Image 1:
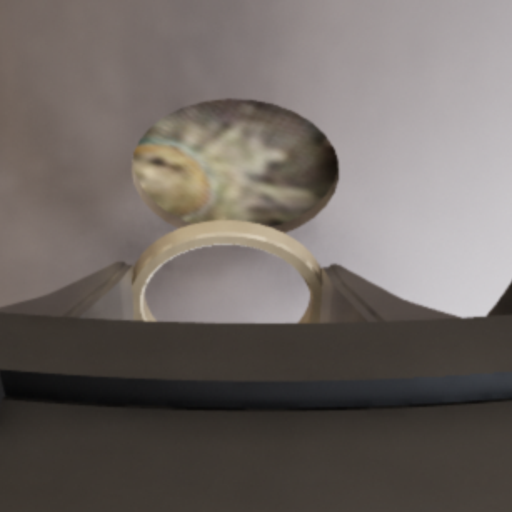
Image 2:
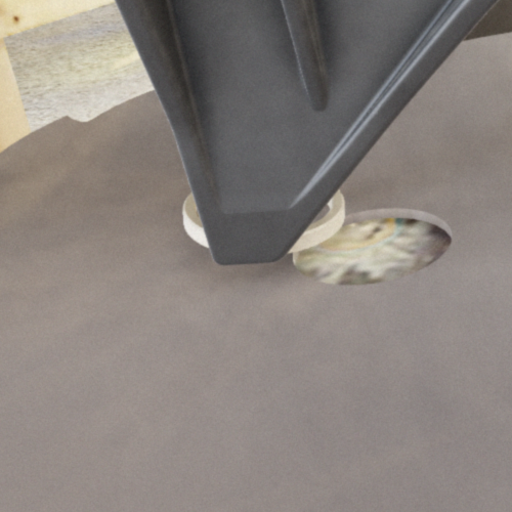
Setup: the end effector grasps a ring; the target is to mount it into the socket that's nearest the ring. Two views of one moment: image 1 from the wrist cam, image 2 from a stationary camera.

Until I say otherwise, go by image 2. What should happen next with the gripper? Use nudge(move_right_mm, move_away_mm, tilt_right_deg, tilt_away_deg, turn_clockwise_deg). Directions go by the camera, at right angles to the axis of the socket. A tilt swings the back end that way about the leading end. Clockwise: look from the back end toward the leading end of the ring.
nudge(19.0, -5.8, -9, 3, 0)
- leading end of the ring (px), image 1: [227, 293]
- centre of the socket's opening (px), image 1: [235, 175]
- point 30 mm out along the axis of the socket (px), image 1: [229, 338]
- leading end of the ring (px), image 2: [265, 217]
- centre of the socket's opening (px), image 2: [371, 243]
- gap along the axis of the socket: 7.1 mm
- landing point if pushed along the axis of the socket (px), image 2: [272, 249]
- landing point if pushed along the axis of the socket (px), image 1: [228, 259]
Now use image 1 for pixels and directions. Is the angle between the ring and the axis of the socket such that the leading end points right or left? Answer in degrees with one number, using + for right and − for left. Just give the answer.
-1
